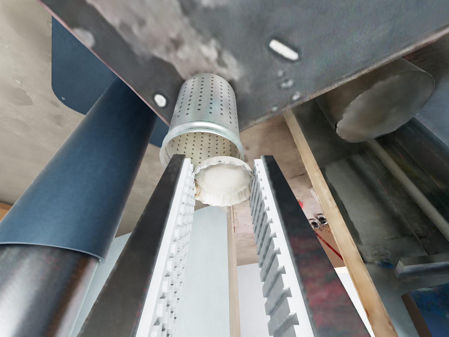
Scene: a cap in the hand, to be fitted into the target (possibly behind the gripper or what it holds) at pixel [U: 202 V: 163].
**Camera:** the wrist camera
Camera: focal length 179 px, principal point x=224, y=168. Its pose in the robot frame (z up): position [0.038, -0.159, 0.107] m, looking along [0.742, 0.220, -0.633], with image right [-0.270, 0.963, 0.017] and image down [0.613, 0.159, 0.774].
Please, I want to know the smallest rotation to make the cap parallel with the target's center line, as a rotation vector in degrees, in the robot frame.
[-2, 4, 0]

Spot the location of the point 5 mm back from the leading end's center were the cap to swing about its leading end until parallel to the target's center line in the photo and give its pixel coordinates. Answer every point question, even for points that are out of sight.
x=223, y=186

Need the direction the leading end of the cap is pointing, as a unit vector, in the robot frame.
[0.07, 0.03, -1.00]

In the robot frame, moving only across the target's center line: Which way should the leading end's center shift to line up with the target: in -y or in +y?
-y

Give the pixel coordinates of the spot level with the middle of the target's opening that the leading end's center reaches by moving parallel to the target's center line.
x=222, y=163

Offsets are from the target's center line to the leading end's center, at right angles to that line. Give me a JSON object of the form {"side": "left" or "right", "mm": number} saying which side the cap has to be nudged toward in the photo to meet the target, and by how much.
{"side": "left", "mm": 9.1}

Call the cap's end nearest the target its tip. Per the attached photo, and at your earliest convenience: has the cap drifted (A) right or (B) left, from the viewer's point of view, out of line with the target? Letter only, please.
A

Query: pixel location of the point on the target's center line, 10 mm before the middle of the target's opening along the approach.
x=201, y=181

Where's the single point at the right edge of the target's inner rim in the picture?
x=242, y=164

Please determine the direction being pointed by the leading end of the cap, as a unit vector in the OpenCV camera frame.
[-0.01, -0.72, 0.69]

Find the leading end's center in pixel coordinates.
x=222, y=176

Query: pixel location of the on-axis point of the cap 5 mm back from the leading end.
x=222, y=185

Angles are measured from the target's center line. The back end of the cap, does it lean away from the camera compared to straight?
No

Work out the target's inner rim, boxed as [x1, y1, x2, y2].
[160, 131, 242, 186]

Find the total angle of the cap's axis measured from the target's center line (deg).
4 degrees
